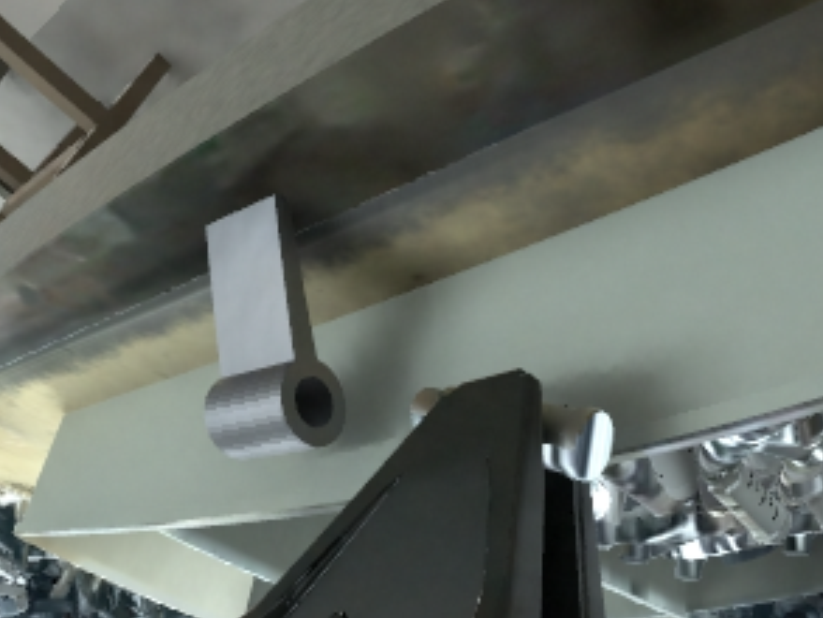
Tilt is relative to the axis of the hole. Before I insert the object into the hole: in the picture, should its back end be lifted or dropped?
Lifted

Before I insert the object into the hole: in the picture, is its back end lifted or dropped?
Dropped

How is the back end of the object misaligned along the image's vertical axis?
Tilted down

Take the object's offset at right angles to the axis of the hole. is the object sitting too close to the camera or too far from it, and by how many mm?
too close to the camera, 7.0 mm

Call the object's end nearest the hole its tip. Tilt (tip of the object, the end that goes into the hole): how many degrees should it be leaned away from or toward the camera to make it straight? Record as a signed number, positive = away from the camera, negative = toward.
-6.7°

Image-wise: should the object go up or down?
Up

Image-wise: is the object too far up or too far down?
Too far down

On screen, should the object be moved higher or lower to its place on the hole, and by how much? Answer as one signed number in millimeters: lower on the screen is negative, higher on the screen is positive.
+4.3 mm
